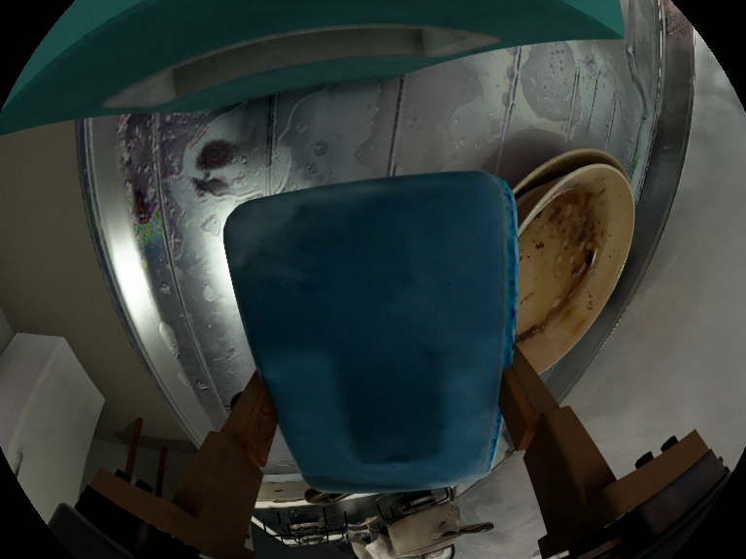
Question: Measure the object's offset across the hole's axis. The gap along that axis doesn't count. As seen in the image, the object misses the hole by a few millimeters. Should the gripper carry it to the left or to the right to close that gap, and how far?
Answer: To the left, 10 mm
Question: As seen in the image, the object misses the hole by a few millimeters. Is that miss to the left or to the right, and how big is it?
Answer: To the right, 10 mm
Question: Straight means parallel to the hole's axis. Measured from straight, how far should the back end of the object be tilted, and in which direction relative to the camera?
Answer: 19°, away from the camera
